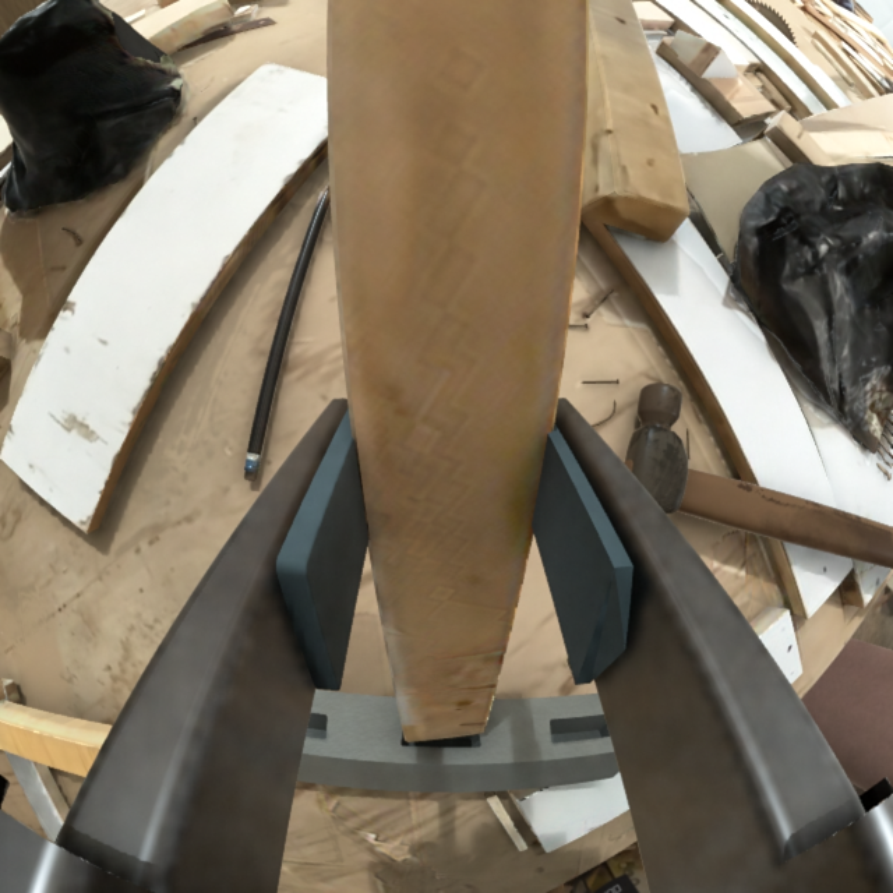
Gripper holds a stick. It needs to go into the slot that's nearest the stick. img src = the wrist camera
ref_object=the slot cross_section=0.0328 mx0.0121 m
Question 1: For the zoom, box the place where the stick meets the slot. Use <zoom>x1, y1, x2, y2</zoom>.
<zoom>280, 500, 590, 810</zoom>
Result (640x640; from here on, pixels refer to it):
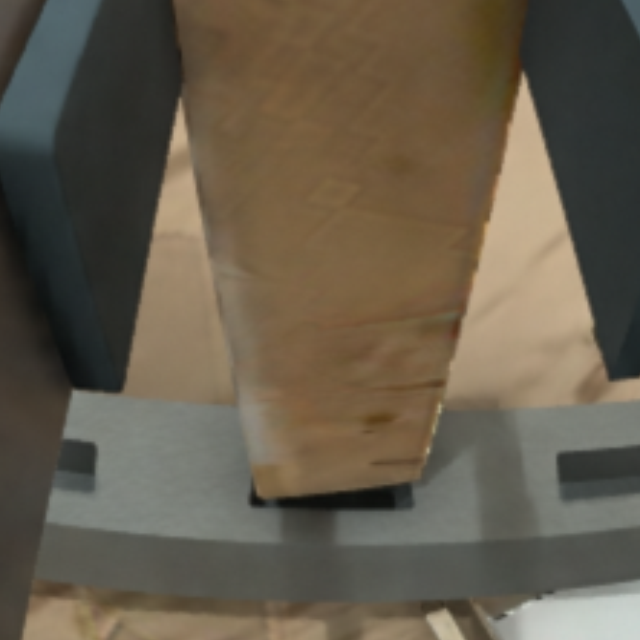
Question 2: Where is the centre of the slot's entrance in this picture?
x=331, y=483
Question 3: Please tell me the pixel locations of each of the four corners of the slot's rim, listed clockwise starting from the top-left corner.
x=249, y=455, x=409, y=458, x=414, y=509, x=247, y=507
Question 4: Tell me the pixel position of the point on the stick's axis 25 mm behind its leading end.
x=337, y=424
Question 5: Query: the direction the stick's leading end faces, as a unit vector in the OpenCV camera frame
[-0.01, 0.80, 0.59]
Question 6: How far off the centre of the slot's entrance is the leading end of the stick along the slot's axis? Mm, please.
5 mm
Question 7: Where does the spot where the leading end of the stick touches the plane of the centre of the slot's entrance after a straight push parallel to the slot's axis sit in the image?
x=334, y=476
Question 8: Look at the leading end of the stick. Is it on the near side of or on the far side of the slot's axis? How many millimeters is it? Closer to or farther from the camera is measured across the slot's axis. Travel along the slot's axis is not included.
2 mm to the far side
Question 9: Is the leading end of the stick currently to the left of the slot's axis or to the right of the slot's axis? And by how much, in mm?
0 mm
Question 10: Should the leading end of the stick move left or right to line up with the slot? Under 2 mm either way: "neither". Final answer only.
neither
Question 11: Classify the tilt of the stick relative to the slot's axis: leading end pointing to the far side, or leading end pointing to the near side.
far side
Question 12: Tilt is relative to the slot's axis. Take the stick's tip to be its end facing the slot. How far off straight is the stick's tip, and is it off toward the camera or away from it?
8°, away from the camera
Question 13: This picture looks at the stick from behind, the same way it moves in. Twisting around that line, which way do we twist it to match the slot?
Clockwise.
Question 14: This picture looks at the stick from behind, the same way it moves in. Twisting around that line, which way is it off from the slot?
Counterclockwise.
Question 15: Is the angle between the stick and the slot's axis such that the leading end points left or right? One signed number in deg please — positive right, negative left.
4
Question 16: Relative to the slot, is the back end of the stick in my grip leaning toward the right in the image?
No
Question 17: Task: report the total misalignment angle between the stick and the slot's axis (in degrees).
9
